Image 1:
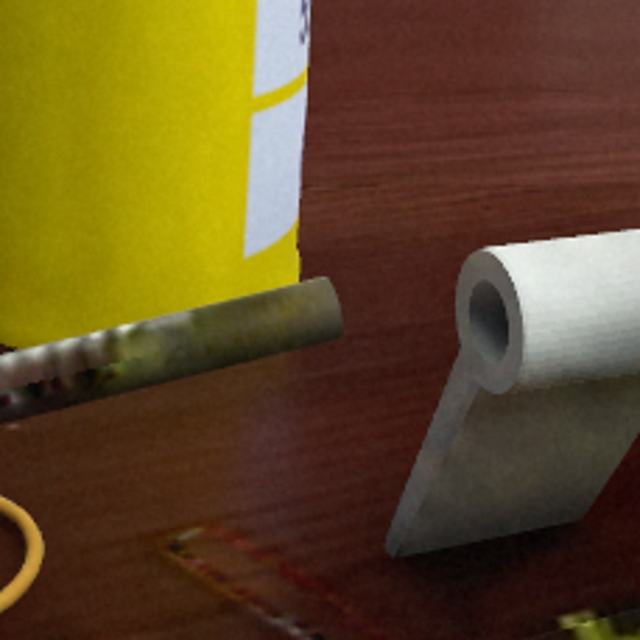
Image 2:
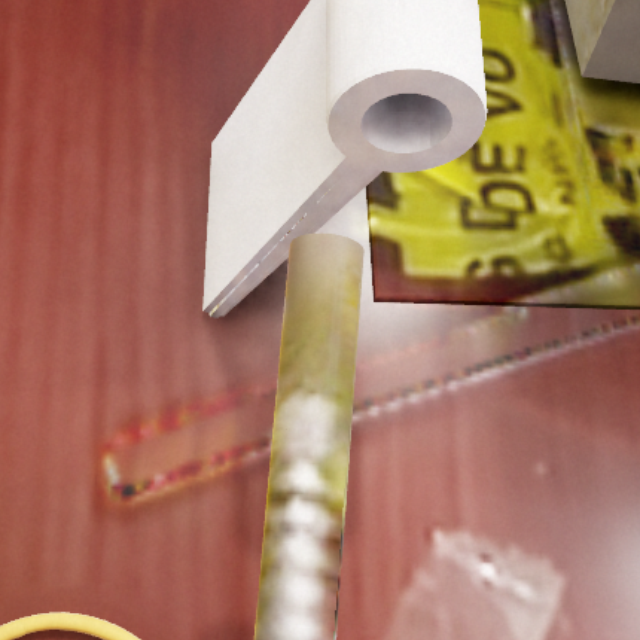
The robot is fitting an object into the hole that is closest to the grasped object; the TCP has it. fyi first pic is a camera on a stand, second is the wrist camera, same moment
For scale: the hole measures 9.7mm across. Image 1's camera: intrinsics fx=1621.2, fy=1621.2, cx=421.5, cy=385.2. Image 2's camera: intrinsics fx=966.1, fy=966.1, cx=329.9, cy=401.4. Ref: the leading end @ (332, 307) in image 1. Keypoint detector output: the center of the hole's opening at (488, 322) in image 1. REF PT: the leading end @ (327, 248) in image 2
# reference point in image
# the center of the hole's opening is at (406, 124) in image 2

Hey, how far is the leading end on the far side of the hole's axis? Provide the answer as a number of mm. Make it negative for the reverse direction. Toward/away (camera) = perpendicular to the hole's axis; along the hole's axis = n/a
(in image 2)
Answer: -1.2
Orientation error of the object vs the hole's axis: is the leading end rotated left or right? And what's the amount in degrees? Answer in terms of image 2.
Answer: 5 deg right
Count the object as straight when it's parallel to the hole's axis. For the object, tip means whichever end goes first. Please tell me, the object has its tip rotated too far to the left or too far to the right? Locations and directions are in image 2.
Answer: Too far to the right.
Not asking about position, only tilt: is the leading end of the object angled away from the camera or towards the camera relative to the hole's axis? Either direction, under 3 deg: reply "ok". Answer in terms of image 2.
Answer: Towards
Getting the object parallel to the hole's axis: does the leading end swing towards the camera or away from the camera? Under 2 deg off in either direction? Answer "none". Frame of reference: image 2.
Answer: Away
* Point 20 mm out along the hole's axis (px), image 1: (327, 345)
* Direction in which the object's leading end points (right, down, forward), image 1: [0.92, -0.25, 0.29]
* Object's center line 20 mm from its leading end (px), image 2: (312, 446)
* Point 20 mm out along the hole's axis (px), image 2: (413, 289)
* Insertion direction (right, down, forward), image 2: [0.00, -0.92, 0.39]
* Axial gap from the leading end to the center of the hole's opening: 15.8 mm
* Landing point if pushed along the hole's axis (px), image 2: (326, 119)
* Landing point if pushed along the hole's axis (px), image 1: (455, 291)
